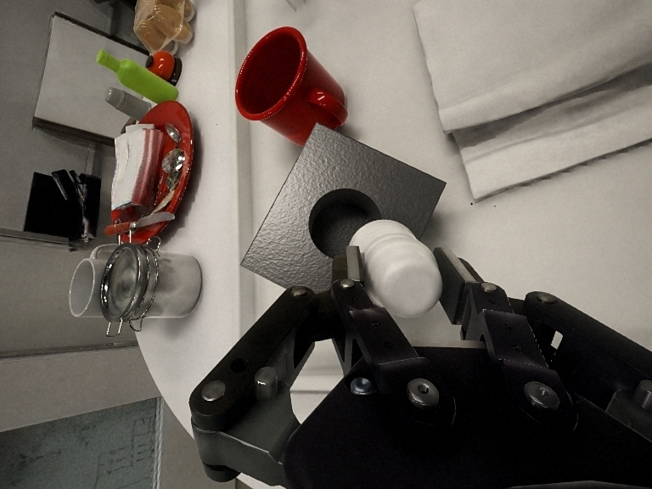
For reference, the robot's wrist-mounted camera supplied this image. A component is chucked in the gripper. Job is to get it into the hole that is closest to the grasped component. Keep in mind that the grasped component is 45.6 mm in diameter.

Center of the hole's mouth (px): (345, 224)
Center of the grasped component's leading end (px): (383, 255)
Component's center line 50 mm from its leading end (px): (399, 275)
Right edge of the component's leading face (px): (418, 255)

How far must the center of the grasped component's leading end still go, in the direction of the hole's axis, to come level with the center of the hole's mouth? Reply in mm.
Unclear when looking along the axis: probably 0 to 19 mm. A side view would settle it.
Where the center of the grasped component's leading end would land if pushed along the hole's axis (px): (380, 256)

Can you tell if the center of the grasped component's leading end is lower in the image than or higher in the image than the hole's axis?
Lower

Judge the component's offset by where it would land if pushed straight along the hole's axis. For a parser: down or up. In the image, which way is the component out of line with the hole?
down

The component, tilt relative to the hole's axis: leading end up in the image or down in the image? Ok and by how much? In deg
Up, 17°

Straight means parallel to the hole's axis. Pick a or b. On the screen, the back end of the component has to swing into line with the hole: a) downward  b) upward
b
